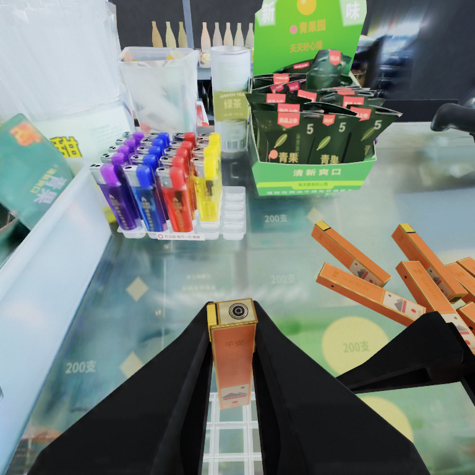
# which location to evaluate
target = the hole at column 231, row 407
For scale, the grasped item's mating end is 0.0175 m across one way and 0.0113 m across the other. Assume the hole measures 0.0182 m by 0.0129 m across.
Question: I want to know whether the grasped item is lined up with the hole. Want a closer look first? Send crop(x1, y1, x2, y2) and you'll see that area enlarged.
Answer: crop(180, 320, 310, 450)
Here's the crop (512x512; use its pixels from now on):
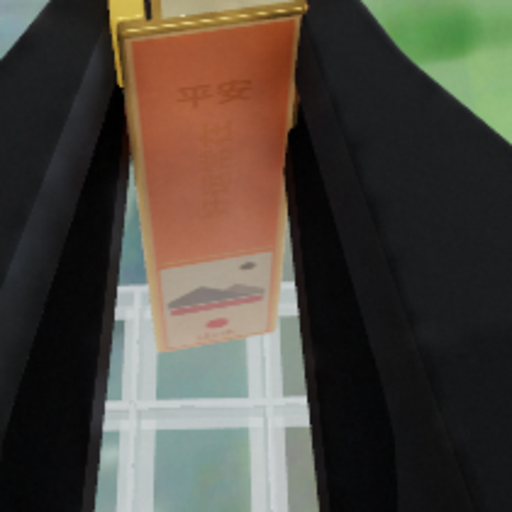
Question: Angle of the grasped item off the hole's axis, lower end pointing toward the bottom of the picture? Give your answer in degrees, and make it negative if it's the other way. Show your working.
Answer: Lower end at x=212, y=299
50 mm back along its center line: x=208, y=132
If it were straight, that would be at x=212, y=204
The difference has a component of 74.1 px toward the top of the picture
At about 9.76 px/mm, that's 74.1 / 9.76 = 7.6 mm
Its upper end leans asin(7.6 / 50) = 9° that way, so its lower end points toward the bottom of the picture
Final answer: 9
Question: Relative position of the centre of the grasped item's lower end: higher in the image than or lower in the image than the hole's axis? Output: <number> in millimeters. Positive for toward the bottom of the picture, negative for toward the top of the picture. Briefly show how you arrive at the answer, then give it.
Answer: Lower end at x=212, y=299, hole at x=201, y=343
Gap along the axis ≈ 3.7 mm
Pushed straight in, it lands at x=212, y=304
Its miss has a component of 39.0 px toward the top of the picture
Scale that way ≈ 8.12 px/mm
Offset = 39.0 / 8.12 = 4.8 mm
Final answer: -4.8
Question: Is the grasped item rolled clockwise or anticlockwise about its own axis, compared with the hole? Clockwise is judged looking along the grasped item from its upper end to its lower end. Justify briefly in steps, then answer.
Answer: Across its lower end, its midline runs from x=152, y=310 to x=270, y=289
Matched to the hole, that would run from x=152, y=302 to x=271, y=297
So it's rolled about 7° anticlockwise
Final answer: anticlockwise
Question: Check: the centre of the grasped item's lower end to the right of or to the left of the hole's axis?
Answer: right
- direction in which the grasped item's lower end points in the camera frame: [0.00, 0.79, 0.61]
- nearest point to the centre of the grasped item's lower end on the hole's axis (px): x=201, y=339
